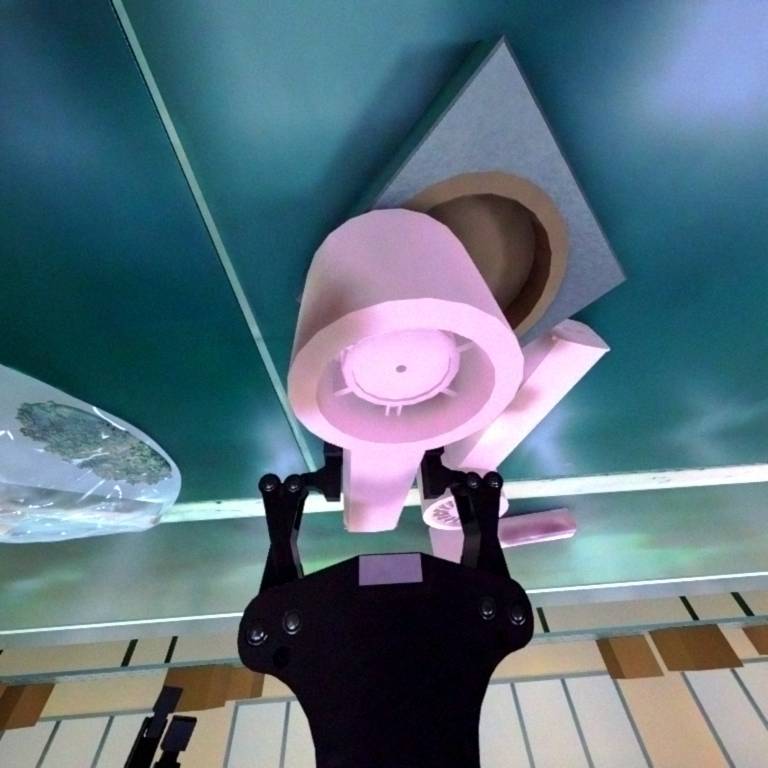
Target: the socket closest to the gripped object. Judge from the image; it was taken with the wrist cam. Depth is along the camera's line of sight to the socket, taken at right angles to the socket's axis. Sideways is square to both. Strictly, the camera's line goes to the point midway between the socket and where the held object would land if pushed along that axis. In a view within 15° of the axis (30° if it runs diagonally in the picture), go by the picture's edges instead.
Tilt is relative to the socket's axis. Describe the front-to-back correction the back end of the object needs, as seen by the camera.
Leaning toward the camera
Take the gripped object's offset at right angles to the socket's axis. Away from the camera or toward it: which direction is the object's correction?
Away from the camera.
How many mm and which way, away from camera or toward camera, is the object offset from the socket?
10 mm toward the camera.
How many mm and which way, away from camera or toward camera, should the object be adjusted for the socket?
10 mm away from the camera.
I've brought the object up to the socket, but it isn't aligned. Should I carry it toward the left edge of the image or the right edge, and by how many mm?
The right edge, 26 mm
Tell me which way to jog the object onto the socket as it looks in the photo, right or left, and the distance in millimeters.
Right, 26 millimeters
